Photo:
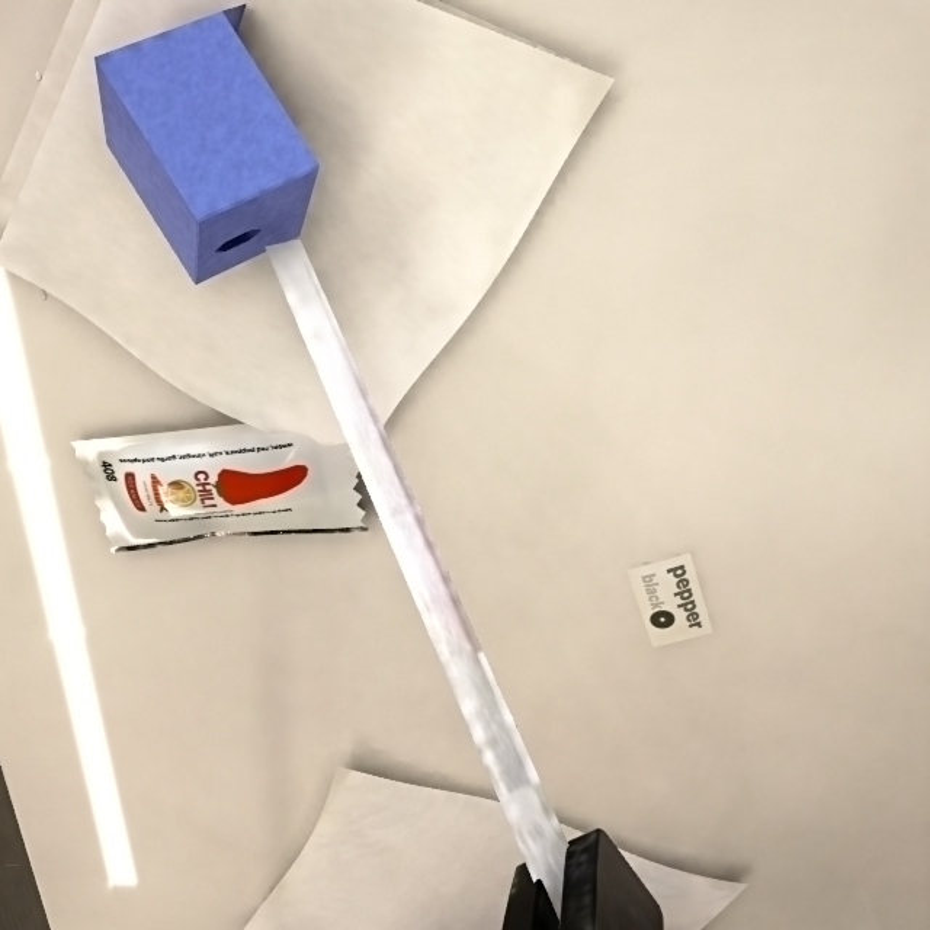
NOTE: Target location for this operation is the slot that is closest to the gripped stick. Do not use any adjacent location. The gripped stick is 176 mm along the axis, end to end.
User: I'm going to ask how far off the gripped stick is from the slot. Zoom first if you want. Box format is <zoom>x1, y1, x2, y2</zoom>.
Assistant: <zoom>180, 160, 400, 380</zoom>
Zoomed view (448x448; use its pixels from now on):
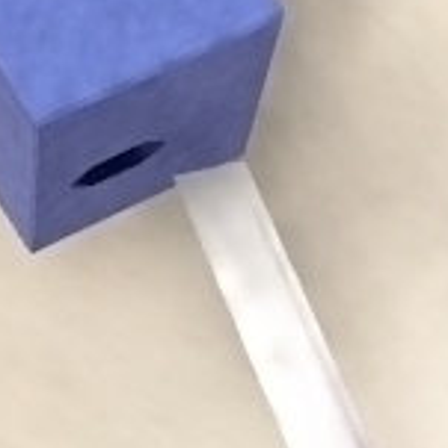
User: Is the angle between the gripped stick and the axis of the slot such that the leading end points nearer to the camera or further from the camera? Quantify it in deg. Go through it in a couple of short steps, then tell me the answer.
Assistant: If it were straight, the gripped stick would be seen about 72° from end-on
It's seen about 52° from end-on
Its tail end leans 72 - 52 = 20° nearer to the camera, so its leading end points further from the camera
Answer: further, 20°
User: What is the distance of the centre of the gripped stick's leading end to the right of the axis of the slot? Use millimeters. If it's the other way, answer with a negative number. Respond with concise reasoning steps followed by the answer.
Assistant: Leading end at x=209, y=168, slot at x=118, y=163
Gap along the axis ≈ 5.8 mm
Pushed straight in, it lands at x=182, y=126
Its miss has a component of 73.6 px to the right
Scale that way ≈ 8.7 px/mm
Offset = 73.6 / 8.7 = 8.5 mm
Answer: 8.5
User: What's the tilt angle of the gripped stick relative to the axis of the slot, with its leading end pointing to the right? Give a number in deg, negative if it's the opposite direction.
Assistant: 8
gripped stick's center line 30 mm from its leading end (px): x=299, y=375
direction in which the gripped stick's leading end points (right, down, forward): [-0.40, -0.84, 0.36]
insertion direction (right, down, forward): [-0.54, -0.84, 0.01]
